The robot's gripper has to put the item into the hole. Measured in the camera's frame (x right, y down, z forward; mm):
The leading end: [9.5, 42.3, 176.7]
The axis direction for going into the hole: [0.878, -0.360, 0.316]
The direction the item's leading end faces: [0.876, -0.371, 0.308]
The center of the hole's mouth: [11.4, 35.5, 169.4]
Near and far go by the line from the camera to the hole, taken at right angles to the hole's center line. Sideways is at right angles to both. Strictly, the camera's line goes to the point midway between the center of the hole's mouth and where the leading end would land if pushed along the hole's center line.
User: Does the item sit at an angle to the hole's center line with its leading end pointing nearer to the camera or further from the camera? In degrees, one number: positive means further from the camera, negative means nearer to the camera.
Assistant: -1
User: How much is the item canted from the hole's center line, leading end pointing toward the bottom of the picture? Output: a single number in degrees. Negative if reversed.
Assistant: 0
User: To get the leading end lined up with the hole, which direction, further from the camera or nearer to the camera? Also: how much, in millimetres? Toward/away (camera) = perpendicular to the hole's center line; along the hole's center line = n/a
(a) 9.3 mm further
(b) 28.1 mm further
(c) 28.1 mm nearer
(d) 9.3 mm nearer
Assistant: d
